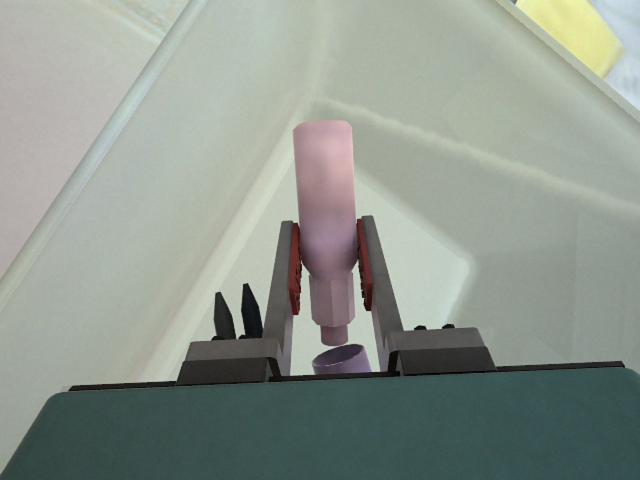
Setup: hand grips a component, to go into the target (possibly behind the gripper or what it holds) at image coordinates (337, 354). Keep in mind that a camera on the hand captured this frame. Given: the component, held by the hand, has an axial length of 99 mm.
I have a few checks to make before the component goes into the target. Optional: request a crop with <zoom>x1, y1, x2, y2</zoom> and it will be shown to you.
<zoom>260, 250, 420, 410</zoom>
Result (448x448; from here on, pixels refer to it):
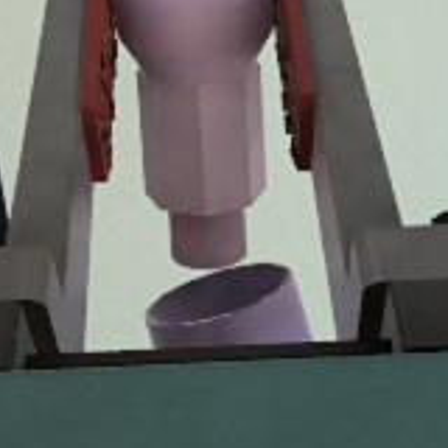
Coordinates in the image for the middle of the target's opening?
(218, 293)
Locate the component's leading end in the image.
(209, 251)
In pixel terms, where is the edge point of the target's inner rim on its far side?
(212, 274)
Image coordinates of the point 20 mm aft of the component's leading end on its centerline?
(202, 140)
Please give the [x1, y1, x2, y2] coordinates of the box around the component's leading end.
[171, 235, 247, 270]
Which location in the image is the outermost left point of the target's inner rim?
(151, 314)
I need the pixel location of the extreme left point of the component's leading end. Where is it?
(171, 255)
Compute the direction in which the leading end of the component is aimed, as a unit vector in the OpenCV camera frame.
[0.06, 0.98, 0.17]
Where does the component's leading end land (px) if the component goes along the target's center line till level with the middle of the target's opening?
(218, 283)
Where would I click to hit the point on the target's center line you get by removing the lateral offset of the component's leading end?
(208, 260)
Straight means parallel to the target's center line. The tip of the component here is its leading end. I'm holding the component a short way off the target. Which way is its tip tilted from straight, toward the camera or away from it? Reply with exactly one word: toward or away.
away
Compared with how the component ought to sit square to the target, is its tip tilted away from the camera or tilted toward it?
Away from the camera
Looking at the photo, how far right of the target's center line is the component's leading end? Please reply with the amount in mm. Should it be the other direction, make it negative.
1
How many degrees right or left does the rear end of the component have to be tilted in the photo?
12.4° left.
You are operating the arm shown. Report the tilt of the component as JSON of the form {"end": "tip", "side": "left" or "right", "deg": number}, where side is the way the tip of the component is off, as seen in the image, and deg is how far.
{"end": "tip", "side": "left", "deg": 12.4}
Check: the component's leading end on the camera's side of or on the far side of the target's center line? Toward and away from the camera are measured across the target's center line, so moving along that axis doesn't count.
far side
